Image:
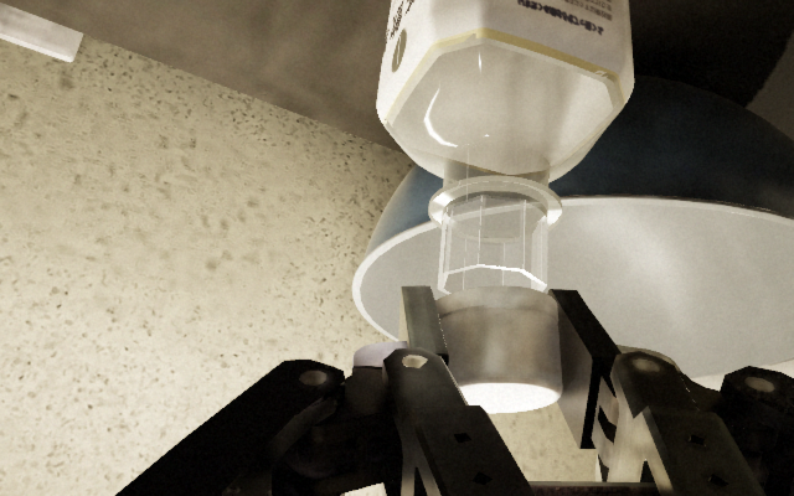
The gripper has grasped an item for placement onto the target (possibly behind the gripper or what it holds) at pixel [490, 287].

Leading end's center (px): (491, 310)
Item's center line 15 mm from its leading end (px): (494, 371)
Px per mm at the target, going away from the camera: 1.6
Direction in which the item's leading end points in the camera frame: [0.00, -0.89, 0.45]
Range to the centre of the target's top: 16.6 cm
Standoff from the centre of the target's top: 4.2 mm
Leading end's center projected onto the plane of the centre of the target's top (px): (491, 294)
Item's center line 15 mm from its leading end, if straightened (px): (488, 371)
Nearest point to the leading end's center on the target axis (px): (489, 303)
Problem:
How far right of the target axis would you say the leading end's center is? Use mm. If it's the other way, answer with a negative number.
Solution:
+0.4
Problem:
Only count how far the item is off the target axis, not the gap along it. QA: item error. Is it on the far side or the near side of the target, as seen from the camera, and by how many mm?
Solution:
Far side, 4.7 mm
